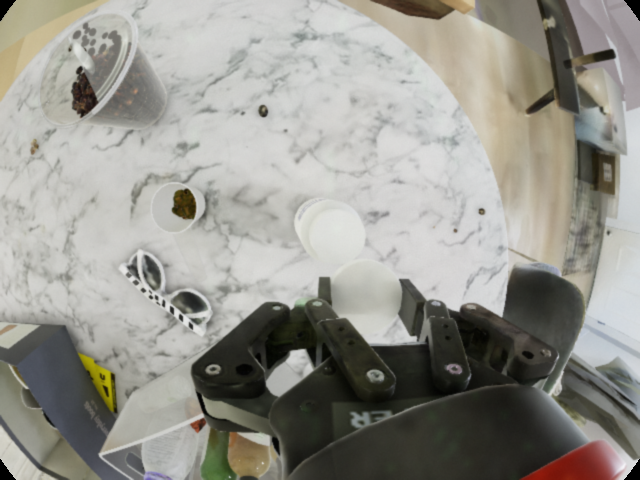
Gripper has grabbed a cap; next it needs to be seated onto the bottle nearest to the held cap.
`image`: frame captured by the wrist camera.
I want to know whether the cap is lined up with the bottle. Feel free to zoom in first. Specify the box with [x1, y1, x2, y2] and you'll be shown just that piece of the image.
[240, 200, 430, 390]
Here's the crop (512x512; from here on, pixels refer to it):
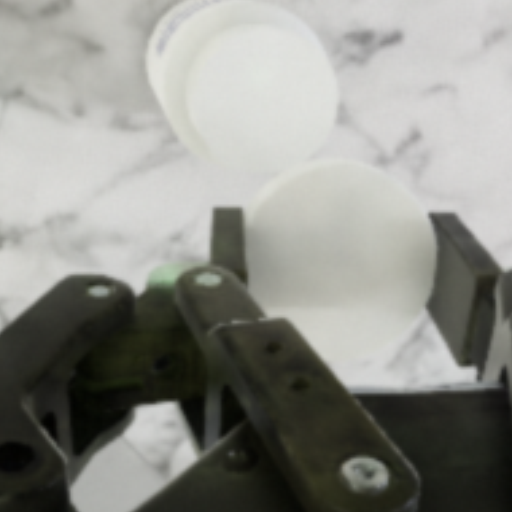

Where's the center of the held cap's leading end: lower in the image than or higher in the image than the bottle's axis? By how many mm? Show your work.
Leading end at (330, 253), bottle at (268, 102)
Gap along the axis ≈ 34.1 mm
Pushed straight on, it lands at (291, 208)
Its miss has a component of 107.5 px down in the image
Scale that way ≈ 3.48 px/mm
Offset = 107.5 / 3.48 = 30.9 mm
So: 30.9 mm lower

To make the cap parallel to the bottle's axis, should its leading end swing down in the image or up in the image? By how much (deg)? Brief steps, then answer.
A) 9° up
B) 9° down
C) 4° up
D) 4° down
Leading end at (330, 253)
10 mm back along its center line: (337, 264)
If it were straight, that would be at (344, 270)
The difference has a component of 6.0 px up in the image
At about 3.99 px/mm, that's 6.0 / 3.99 = 1.5 mm
Its tail end leans asin(1.5 / 10) = 9° that way, so its leading end points down in the image
So: A

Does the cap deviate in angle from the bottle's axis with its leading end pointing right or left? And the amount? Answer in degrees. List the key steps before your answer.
Leading end at (330, 253)
10 mm back along its center line: (337, 264)
If it were straight, that would be at (344, 270)
The difference has a component of 6.8 px left
At about 4.13 px/mm, that's 6.8 / 4.13 = 1.6 mm
Its tail end leans asin(1.6 / 10) = 9° that way, so its leading end points right
So: 9° right

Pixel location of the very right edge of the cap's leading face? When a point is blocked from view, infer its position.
(423, 248)

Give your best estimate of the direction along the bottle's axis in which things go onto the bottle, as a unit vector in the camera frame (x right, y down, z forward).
[-0.17, -0.19, 0.97]

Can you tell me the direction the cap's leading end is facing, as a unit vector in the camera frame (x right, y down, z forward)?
[-0.01, -0.04, 1.00]

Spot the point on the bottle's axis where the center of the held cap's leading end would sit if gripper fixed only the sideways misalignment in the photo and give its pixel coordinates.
(304, 130)

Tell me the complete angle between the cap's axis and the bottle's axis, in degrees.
13
